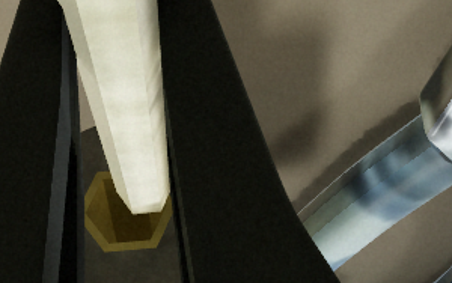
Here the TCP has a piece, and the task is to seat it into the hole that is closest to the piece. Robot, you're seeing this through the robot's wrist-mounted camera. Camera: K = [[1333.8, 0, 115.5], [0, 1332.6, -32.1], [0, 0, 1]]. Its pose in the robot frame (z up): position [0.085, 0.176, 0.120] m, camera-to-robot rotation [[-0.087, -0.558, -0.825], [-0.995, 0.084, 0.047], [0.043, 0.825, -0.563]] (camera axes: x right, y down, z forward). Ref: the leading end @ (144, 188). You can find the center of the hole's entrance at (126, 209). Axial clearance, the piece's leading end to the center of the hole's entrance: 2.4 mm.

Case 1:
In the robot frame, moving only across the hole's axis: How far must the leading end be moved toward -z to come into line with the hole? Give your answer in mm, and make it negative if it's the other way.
-2.5
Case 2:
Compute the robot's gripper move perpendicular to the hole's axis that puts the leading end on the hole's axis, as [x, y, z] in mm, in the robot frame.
[0.0, 3.4, 2.5]
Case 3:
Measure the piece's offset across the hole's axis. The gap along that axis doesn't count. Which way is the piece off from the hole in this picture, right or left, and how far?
Right, 3.7 mm
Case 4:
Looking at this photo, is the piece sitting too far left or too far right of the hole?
It's sitting too far right.
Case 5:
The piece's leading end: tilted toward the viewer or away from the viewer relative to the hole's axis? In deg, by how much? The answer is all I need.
away, 15.5°
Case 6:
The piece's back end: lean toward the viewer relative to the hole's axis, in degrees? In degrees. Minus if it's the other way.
15.5
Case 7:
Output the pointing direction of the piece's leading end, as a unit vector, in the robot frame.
[-0.96, 0.02, -0.27]
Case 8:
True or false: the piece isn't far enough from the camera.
False
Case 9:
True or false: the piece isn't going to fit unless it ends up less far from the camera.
True
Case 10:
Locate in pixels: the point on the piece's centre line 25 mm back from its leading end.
(140, 161)
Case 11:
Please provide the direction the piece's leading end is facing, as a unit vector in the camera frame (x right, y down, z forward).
[0.05, 0.32, 0.95]
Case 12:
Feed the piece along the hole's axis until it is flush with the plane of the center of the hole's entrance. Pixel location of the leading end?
(145, 194)
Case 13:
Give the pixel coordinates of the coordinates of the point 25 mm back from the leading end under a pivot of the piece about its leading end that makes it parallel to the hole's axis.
(133, 119)
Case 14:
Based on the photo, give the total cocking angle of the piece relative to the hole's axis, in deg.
15.5°
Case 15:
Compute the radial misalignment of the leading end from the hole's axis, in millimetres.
4.2 mm
